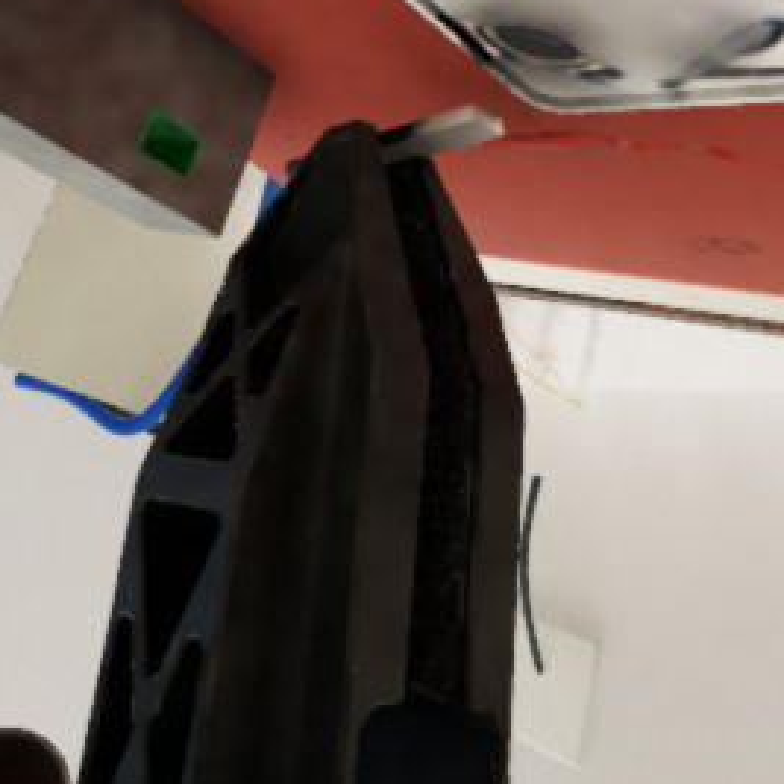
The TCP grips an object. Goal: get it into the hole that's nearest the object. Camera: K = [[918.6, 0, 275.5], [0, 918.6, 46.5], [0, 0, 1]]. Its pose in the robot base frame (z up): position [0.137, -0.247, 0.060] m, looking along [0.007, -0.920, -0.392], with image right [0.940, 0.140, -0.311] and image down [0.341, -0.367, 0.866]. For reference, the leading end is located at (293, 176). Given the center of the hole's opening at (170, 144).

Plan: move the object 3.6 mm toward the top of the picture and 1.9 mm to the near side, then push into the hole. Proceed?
No. Tilt the object's rear end 13.2° toward the bottom of the picture and 3.0° to the far side, pivoting on its leading end. Roll it 9.4° clockwise, as seen from its rear end. Then make that move, and push it straight in.
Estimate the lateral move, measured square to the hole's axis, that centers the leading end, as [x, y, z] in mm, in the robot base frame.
[-2.4, 2.1, -2.6]
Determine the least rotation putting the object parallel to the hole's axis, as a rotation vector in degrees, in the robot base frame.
[8, -7, -8]
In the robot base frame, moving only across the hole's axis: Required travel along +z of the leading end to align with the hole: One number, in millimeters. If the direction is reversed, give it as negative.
-2.6
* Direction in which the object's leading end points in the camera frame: [-0.67, 0.29, 0.68]
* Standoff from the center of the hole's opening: 23.1 mm
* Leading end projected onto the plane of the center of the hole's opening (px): (179, 169)
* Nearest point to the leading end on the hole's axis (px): (284, 148)
